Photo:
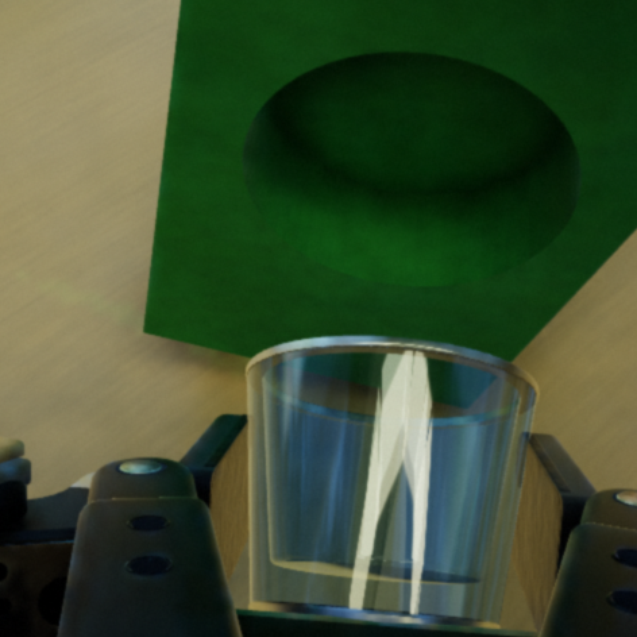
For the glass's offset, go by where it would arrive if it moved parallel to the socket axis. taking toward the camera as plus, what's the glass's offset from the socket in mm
-23.2 mm
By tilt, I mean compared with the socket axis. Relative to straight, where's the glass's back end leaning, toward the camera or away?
It's leaning away from the camera.
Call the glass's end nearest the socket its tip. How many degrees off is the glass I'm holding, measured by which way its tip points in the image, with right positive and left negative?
-2°
